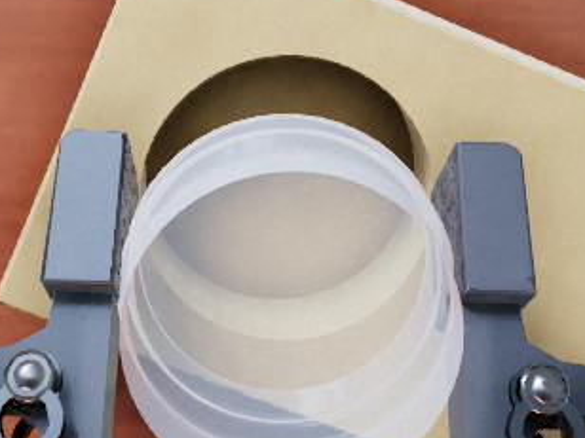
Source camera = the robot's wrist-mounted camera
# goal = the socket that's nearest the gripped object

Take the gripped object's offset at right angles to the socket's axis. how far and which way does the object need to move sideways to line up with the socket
2.0 mm right
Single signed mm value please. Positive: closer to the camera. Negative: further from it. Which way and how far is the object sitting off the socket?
-3.1
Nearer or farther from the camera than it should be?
farther
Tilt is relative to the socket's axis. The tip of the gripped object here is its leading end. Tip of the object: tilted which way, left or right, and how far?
2° to the right
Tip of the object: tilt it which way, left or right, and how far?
2° to the left
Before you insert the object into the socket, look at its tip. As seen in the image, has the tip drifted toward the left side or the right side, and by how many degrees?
The right side, 2 degrees
